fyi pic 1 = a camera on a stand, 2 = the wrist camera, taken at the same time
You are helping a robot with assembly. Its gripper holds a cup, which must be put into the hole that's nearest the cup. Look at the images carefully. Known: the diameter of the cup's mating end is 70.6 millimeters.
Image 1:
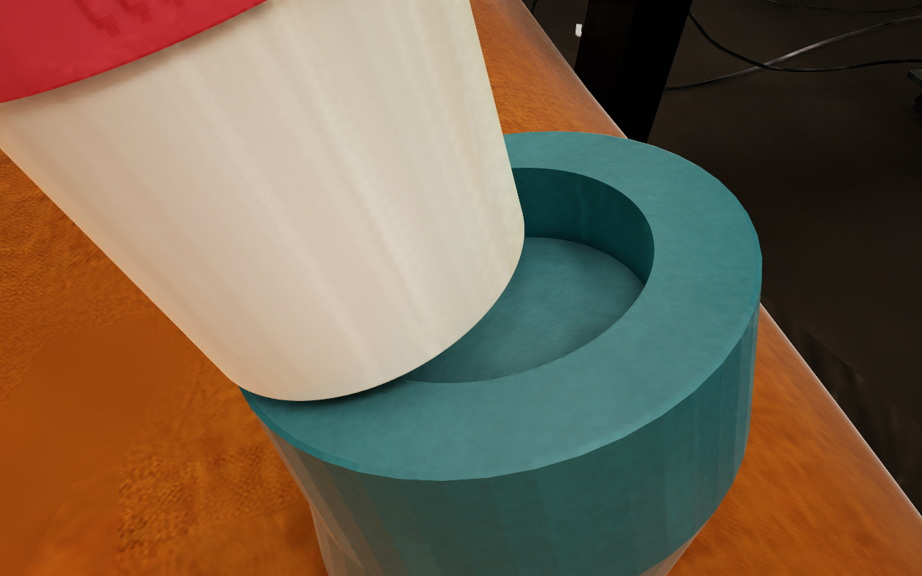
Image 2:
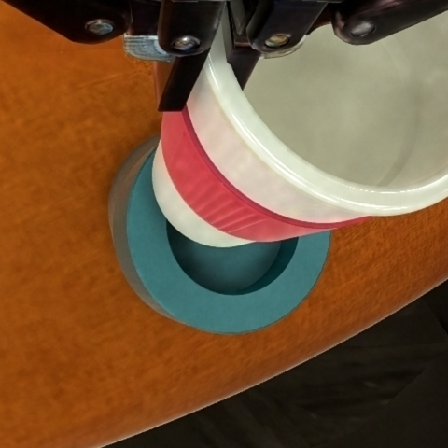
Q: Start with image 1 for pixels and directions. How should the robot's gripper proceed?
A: Tilt the cup's rear end 7° right and 2° away from the camera, pivoting on its leading end. Move the cup 23.8 mm right. Then slide it straight in.
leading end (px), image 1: (363, 266)
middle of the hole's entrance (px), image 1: (480, 256)
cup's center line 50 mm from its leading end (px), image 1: (236, 40)
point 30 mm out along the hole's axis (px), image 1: (449, 130)
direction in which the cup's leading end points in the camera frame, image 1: [0.31, 0.69, 0.65]
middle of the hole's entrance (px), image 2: (235, 223)
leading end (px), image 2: (220, 177)
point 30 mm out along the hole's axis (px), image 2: (258, 218)
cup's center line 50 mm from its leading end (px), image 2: (249, 149)
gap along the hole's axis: 6.6 mm
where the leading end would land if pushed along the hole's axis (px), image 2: (216, 179)
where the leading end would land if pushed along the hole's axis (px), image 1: (373, 290)
